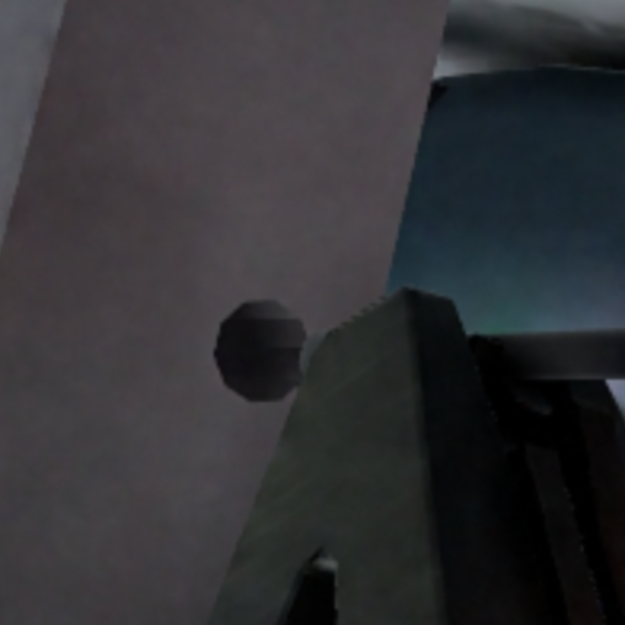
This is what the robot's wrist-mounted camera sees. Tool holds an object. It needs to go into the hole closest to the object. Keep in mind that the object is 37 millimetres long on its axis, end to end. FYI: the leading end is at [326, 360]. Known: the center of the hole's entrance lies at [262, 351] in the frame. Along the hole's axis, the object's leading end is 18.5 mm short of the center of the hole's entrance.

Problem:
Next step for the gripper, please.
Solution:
Shift the object 4 mm away from the viewer. Then push it straight in.
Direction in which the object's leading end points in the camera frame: [-0.46, 0.11, 0.88]
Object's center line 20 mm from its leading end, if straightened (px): [486, 364]
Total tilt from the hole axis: 1°
